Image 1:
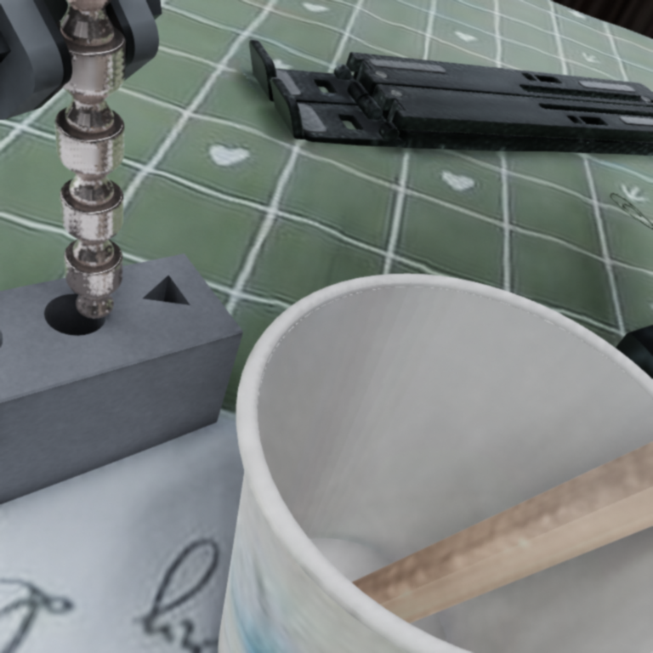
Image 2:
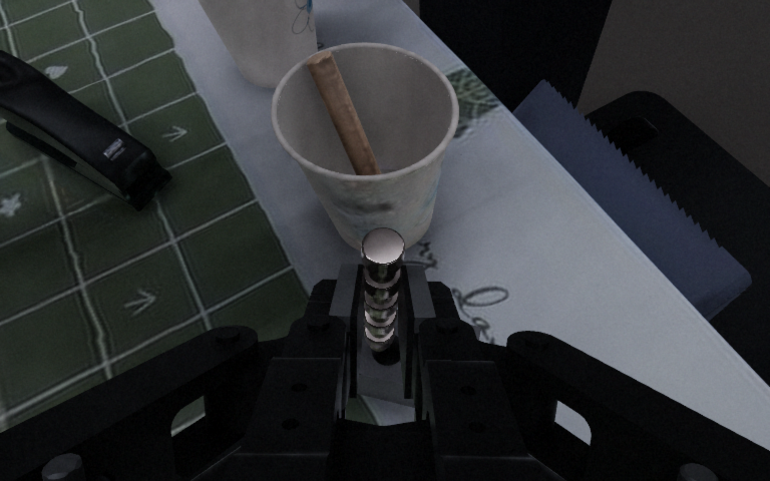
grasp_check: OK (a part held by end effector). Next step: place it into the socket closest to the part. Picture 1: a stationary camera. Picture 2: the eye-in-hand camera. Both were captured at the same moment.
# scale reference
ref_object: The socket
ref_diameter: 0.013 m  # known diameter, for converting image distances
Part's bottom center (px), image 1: x=95, y=306
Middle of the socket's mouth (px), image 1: x=75, y=314
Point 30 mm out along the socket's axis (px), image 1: x=83, y=204
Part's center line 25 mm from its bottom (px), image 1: x=92, y=219
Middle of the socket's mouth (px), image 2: x=387, y=349
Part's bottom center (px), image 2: x=379, y=342
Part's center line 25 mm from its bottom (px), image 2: x=380, y=319
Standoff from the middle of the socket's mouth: 2 mm
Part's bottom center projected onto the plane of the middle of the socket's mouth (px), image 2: x=379, y=344
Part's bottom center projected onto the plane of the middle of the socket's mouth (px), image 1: x=94, y=314

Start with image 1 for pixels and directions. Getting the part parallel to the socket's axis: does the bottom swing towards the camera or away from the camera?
Towards

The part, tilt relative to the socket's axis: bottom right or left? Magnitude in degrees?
5 degrees right

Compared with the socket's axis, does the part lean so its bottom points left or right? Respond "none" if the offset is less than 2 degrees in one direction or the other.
Right

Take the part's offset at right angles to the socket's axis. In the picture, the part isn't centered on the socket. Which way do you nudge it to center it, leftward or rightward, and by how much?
Leftward, 4 mm

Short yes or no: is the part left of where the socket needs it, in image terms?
No

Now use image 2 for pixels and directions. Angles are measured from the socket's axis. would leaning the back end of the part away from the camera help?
yes

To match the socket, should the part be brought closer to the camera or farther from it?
Closer
